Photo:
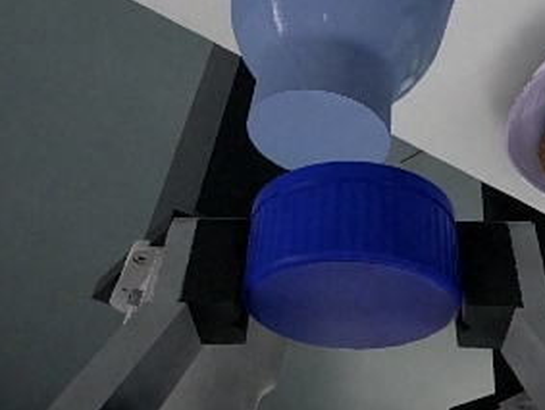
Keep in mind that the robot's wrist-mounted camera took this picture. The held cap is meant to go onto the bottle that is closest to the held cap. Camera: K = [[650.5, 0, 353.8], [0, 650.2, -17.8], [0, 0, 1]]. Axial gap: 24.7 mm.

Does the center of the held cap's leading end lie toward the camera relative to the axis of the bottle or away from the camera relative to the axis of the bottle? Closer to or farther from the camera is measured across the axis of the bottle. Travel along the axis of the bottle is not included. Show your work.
Leading end at (353, 218), bottle at (318, 137)
Gap along the axis ≈ 24.7 mm
Pushed straight on, it lands at (363, 119)
Its miss has a component of 24.1 px toward the camera
Scale that way ≈ 2.6 px/mm
Offset = 24.1 / 2.6 = 9.3 mm
Final answer: Toward

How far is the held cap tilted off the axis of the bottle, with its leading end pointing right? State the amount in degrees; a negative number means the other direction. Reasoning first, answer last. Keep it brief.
Leading end at (353, 218)
10 mm back along its center line: (352, 266)
If it were straight, that would be at (348, 266)
The difference has a component of 3.2 px right
At about 5.29 px/mm, that's 3.2 / 5.29 = 0.6 mm
Its back end leans asin(0.6 / 10) = 3° that way, so its leading end points left
Final answer: -3

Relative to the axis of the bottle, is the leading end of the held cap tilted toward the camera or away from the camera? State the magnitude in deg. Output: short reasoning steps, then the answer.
Leading end at (353, 218)
10 mm back along its center line: (352, 266)
If it were straight, that would be at (348, 266)
The difference has a component of 0.2 px toward the camera
At about 2.51 px/mm, that's 0.2 / 2.51 = 0.1 mm
Its back end leans asin(0.1 / 10) = 1° that way, so its leading end points away from the camera
Final answer: 1° away
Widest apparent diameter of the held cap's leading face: 202 px
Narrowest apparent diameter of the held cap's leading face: 106 px
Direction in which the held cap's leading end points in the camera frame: [0.03, -0.65, 0.76]
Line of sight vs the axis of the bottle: 54°
